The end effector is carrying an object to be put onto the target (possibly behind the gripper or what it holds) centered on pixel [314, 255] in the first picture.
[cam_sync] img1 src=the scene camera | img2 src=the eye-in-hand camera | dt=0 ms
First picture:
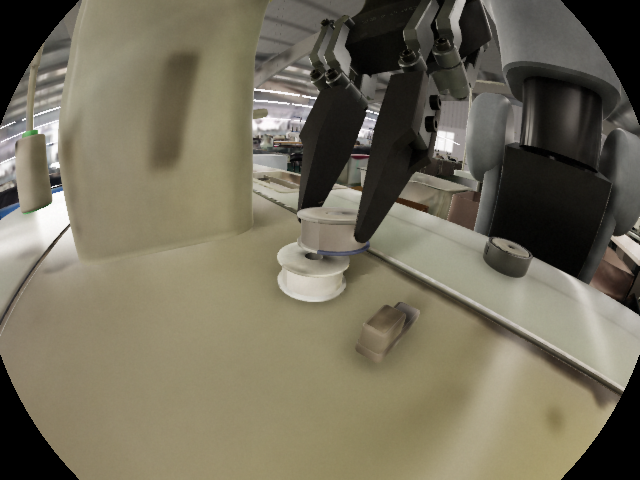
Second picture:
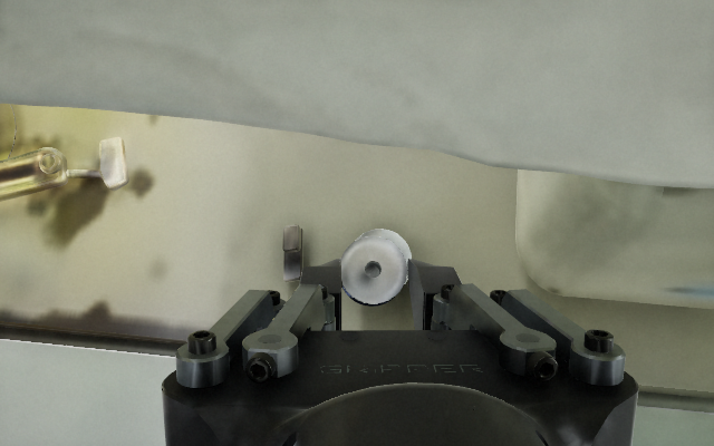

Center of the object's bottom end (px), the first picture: (333, 243)
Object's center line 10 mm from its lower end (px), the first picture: (334, 215)
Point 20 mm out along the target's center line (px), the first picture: (318, 199)
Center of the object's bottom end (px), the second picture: (371, 273)
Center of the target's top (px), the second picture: (379, 259)
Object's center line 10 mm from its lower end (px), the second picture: (373, 269)
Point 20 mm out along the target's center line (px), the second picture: (377, 249)
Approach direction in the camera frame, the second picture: [0.08, 0.25, 0.96]
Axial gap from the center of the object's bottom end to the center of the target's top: 4.3 mm
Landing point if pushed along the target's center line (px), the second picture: (372, 275)
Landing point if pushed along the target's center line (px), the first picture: (332, 253)
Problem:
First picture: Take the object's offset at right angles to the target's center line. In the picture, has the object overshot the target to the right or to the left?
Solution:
It has overshot to the right.
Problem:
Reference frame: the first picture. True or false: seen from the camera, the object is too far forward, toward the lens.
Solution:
False
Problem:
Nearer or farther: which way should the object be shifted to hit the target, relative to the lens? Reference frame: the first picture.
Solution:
Nearer
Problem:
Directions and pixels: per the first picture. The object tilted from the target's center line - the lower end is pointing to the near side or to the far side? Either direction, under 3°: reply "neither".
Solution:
Near side
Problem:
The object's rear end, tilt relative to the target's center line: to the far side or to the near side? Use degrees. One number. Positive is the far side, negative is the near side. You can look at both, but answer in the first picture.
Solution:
6
